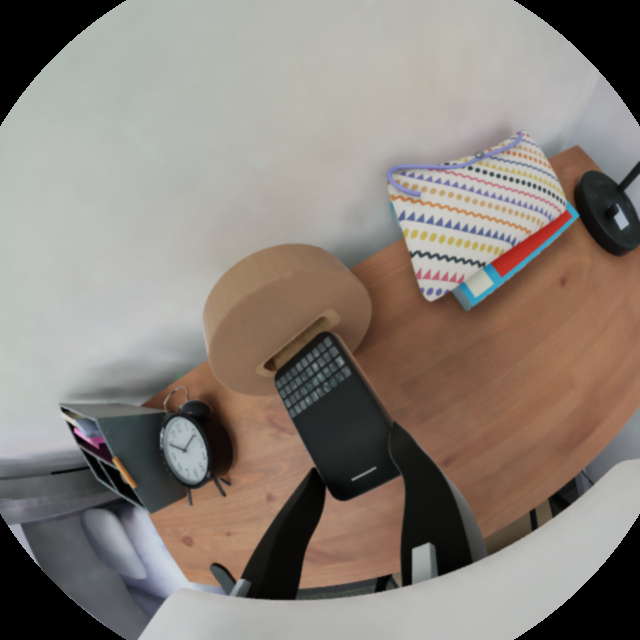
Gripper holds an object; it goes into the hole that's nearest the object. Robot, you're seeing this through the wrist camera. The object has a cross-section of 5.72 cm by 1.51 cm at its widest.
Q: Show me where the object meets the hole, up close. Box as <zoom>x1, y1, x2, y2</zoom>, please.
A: <zoom>180, 270, 440, 530</zoom>
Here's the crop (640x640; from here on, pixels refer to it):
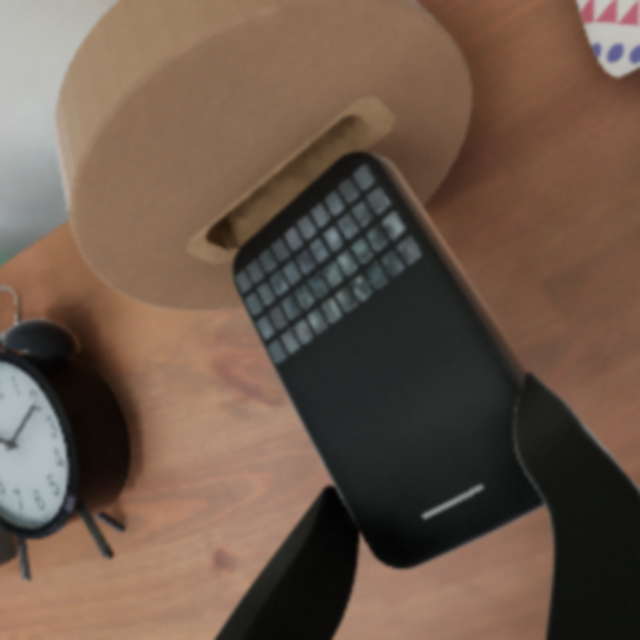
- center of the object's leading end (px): (298, 205)
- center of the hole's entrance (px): (288, 186)
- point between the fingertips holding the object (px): (441, 453)
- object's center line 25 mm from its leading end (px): (339, 279)
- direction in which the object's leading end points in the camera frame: [-0.46, -0.73, 0.51]
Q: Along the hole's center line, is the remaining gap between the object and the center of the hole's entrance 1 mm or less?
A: no
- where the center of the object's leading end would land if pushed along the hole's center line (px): (286, 182)
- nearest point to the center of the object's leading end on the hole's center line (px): (300, 208)
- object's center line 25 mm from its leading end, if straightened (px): (336, 275)
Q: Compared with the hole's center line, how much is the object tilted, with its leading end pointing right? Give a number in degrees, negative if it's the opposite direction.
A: -0.2
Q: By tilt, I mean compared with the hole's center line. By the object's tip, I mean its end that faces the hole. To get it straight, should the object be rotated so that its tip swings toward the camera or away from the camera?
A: Away from the camera
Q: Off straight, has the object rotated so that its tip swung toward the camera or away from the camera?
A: Toward the camera
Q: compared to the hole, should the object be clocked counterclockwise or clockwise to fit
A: clockwise
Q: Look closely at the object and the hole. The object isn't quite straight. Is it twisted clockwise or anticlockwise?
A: anticlockwise
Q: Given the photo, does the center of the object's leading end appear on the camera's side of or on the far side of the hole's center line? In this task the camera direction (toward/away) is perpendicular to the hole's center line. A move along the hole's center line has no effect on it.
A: camera's side
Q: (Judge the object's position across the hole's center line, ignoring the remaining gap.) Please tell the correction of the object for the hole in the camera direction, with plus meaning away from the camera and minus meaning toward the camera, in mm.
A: +2.1 mm
